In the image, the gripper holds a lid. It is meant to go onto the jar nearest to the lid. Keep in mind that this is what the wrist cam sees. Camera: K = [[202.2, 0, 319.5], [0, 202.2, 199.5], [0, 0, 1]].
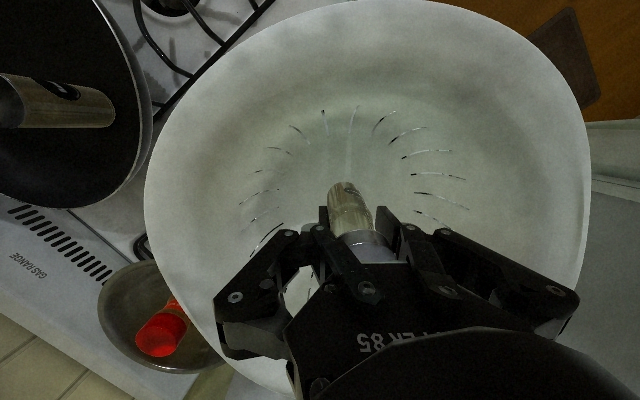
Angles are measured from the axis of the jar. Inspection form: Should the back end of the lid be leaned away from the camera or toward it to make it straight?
The back end should be leaned 12° toward the camera.

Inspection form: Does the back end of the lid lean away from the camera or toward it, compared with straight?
The back end leans 12° away from the camera.
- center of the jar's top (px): [351, 230]
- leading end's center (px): [358, 252]
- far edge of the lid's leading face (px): [363, 272]
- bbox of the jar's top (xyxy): [329, 210, 374, 249]
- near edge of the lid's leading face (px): [353, 229]
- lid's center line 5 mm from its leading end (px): [360, 258]
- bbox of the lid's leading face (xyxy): [327, 228, 389, 273]
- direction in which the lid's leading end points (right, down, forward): [-0.04, -0.52, 0.86]
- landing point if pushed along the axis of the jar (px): [352, 230]
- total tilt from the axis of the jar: 12°
